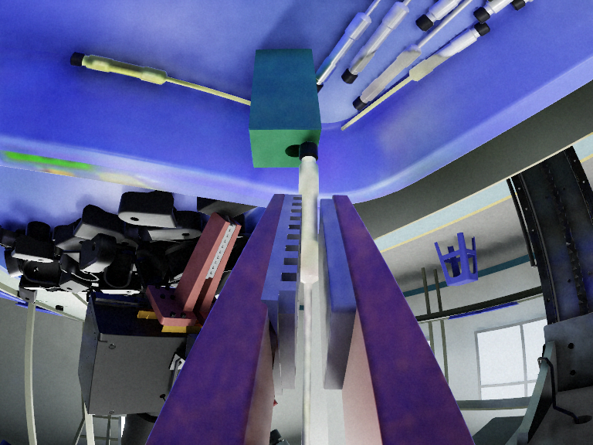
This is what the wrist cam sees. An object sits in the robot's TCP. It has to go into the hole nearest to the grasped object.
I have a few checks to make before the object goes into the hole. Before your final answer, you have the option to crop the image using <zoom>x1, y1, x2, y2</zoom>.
<zoom>230, 90, 380, 240</zoom>
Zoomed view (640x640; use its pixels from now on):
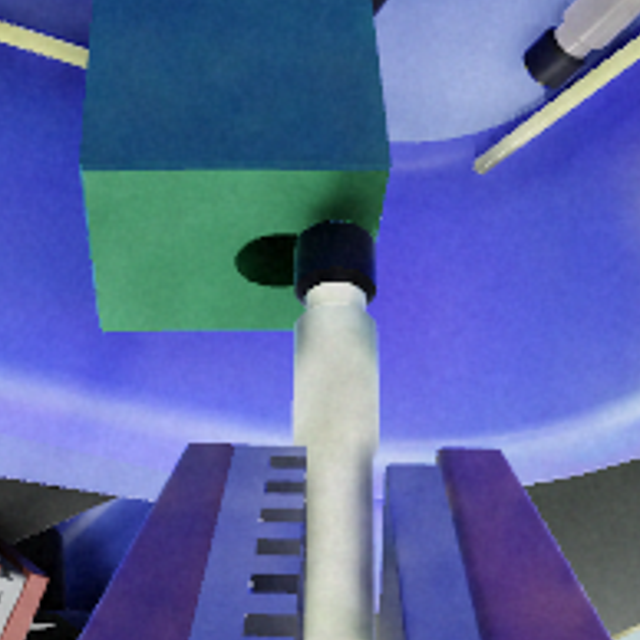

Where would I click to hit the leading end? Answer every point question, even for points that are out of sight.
(335, 238)

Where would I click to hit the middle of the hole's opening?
(281, 261)

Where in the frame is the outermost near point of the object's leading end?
(334, 213)

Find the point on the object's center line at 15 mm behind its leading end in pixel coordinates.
(335, 411)

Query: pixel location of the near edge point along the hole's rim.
(278, 233)

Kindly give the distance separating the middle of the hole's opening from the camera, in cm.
9.8 cm

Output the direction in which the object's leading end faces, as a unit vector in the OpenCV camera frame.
[0.02, -0.91, 0.40]

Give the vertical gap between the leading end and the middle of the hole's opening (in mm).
1.2

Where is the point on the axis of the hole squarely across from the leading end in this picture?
(281, 273)

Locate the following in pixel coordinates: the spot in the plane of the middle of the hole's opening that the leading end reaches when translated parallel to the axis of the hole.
(334, 226)

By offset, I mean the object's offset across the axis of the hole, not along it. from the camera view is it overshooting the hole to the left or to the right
to the right

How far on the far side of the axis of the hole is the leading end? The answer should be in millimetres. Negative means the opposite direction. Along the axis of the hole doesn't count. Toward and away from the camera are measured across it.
-4.0

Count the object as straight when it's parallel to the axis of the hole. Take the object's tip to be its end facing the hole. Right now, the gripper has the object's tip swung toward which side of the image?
Right

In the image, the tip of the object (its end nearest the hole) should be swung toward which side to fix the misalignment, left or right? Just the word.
left
